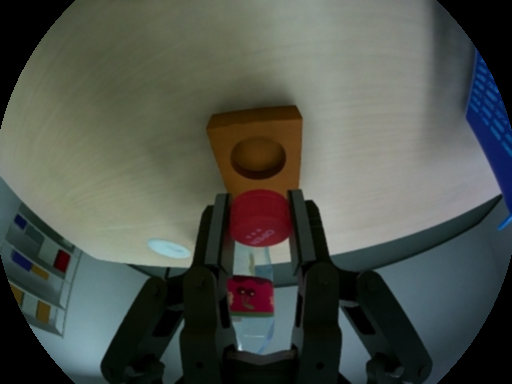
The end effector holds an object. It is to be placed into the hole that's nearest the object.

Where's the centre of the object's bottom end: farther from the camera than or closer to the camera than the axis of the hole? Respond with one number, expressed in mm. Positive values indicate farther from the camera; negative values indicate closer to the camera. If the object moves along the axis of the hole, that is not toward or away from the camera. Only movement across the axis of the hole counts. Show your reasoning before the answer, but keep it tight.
Leading end at (260, 208), hole at (258, 160)
Gap along the axis ≈ 34.8 mm
Pushed straight in, it lands at (258, 163)
Its miss has a component of 3.4 px farther from the camera
Scale that way ≈ 1.24 px/mm
Offset = 3.4 / 1.24 = 2.7 mm
Final answer: 2.7
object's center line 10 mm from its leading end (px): (260, 225)
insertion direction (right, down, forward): [-0.01, -0.75, 0.66]
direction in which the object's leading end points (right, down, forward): [0.00, -0.74, 0.67]
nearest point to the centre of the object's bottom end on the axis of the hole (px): (259, 205)
